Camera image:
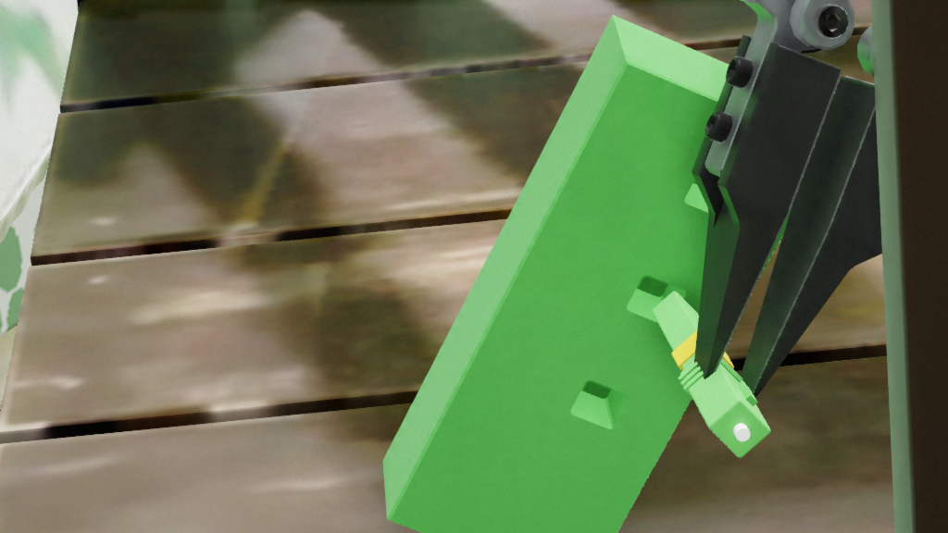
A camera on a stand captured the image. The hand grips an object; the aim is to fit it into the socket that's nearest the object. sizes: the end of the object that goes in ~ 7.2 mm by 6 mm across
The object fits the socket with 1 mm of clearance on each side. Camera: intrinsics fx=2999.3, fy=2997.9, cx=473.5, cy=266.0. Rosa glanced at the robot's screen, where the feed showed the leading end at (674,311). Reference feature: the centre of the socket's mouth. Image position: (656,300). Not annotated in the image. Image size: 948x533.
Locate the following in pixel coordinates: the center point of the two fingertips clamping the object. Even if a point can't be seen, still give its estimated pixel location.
(716,404)
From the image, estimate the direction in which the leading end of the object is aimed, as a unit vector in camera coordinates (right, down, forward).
[-0.16, -0.39, 0.91]
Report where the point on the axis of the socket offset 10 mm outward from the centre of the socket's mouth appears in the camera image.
(662,324)
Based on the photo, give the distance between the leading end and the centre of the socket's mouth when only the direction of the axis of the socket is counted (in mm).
2
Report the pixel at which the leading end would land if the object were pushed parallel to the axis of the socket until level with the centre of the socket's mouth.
(672,306)
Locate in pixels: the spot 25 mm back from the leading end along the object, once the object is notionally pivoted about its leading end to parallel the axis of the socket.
(691,373)
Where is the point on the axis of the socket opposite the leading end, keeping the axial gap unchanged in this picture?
(658,306)
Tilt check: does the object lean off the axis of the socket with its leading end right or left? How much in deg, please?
6° left
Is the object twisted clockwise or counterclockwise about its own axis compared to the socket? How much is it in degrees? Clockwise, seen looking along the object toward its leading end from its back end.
23° clockwise
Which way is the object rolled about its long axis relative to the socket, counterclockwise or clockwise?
clockwise
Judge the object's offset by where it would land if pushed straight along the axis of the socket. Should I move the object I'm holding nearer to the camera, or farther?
I should move it nearer.
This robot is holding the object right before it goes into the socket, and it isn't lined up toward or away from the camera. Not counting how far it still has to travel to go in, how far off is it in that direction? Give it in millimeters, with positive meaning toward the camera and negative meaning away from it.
-2 mm
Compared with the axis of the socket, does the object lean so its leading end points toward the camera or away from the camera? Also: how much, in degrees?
1° away
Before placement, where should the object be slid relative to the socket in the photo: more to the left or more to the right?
It should be slid more to the left.
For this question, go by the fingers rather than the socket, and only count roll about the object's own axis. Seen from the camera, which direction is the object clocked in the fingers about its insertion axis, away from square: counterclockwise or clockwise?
clockwise
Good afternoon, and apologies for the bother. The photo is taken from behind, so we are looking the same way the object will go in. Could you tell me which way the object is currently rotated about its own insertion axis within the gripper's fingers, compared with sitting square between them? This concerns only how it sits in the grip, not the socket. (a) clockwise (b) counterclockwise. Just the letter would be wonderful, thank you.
a
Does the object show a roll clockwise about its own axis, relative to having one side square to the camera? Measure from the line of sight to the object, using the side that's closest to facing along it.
no
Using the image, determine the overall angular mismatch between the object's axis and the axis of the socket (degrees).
6
